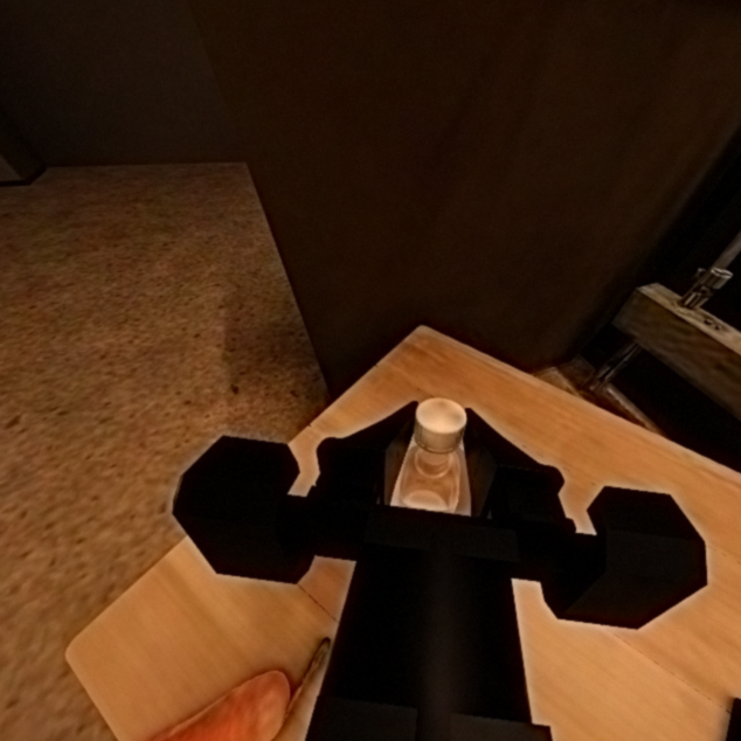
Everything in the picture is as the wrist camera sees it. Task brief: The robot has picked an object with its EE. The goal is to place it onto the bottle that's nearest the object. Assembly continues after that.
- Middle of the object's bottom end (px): (437, 435)
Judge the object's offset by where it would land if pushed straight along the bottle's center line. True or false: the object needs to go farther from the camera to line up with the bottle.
True
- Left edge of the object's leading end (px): (413, 430)
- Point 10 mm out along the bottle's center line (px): (435, 443)
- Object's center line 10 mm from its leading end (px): (439, 424)
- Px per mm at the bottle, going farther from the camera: 1.2
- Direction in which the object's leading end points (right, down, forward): [-0.10, 0.79, 0.60]
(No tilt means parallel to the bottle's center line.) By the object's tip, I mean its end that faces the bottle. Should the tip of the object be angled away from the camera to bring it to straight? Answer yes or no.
yes
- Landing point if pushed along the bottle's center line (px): (434, 455)
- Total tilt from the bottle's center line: 14.3°
